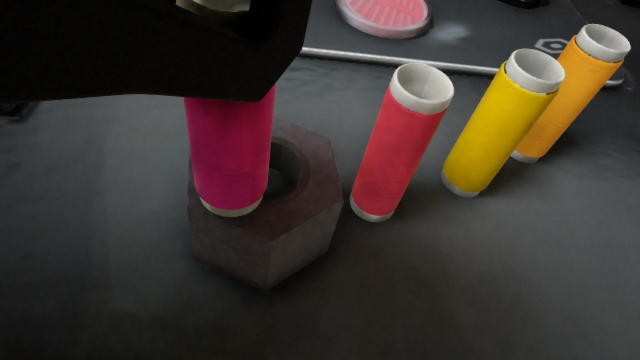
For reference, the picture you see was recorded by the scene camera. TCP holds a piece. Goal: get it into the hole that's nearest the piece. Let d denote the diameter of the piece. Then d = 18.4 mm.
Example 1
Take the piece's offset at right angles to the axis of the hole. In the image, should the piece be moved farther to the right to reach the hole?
Yes
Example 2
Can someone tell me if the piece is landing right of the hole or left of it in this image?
It's landing left of it.
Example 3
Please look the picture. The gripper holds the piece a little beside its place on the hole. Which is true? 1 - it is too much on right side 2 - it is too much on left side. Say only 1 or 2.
2
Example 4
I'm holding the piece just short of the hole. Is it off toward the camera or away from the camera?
It's off toward the camera.
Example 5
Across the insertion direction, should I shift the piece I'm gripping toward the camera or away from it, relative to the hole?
I should shift it away from the camera.
